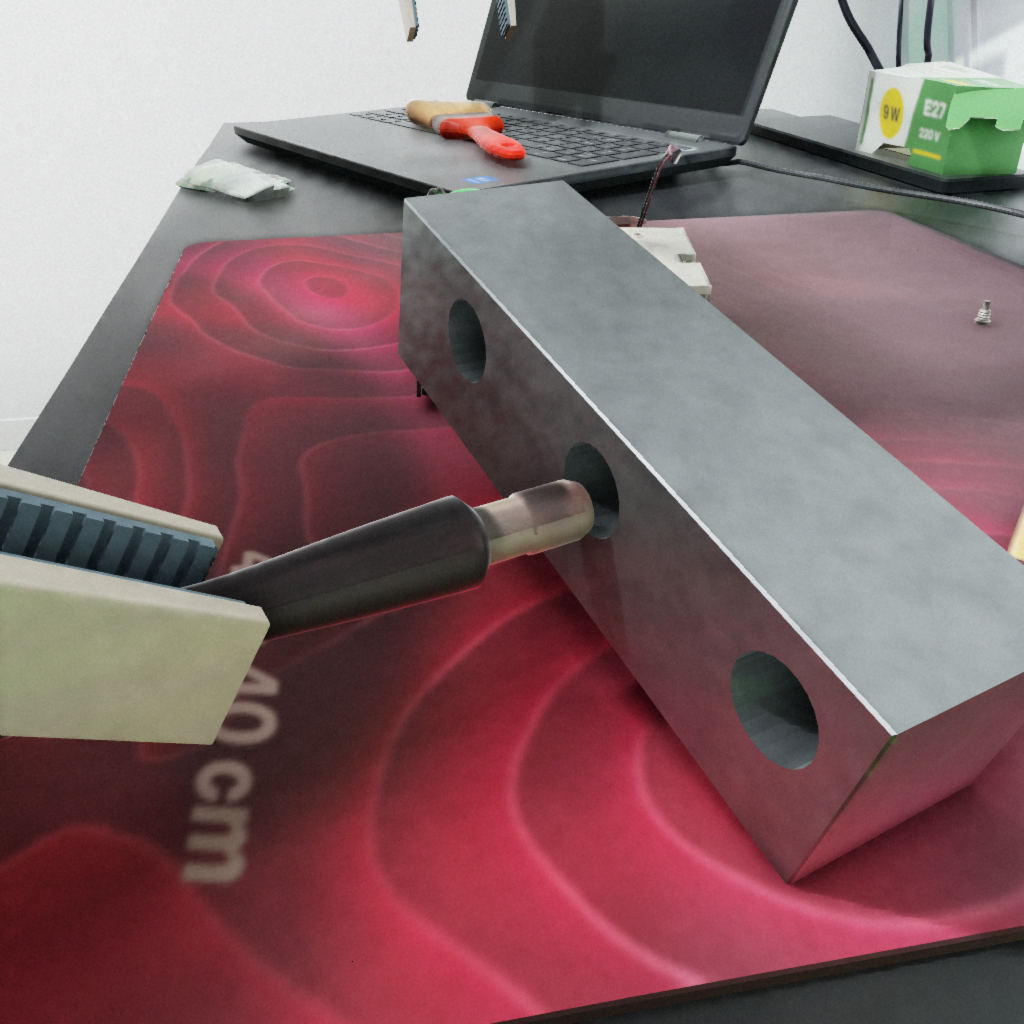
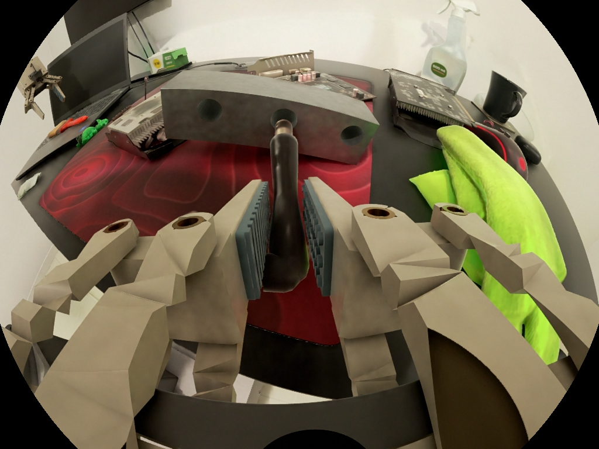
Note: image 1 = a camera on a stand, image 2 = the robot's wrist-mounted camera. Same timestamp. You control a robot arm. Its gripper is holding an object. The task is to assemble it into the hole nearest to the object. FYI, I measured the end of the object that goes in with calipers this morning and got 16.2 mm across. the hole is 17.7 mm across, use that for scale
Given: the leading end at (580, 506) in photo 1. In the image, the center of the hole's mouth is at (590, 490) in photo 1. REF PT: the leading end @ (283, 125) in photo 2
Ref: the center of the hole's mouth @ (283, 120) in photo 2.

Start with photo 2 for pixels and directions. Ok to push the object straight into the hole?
Not yet. Move the object 2.9 mm toward the viewer. Then guide it straight in.
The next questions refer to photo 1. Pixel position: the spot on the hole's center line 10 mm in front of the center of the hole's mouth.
(542, 504)
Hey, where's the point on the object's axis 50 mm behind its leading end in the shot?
(309, 586)
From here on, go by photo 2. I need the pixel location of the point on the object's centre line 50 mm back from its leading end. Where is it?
(283, 174)
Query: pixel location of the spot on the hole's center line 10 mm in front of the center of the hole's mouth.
(283, 127)
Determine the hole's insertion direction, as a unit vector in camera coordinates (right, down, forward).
[-0.06, -0.82, 0.57]
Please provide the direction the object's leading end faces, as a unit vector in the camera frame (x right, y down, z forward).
[-0.06, -0.82, 0.57]
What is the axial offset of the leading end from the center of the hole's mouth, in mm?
1.9 mm
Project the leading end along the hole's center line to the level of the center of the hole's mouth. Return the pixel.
(283, 123)
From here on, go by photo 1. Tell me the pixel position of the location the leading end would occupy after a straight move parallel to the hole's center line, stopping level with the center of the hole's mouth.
(589, 504)
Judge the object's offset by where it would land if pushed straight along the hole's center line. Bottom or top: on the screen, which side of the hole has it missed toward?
bottom
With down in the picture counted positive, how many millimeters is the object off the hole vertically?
2.2 mm
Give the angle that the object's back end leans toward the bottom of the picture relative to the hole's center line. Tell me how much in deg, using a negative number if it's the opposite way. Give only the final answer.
0
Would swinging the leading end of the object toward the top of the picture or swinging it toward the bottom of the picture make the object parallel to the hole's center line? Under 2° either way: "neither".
neither
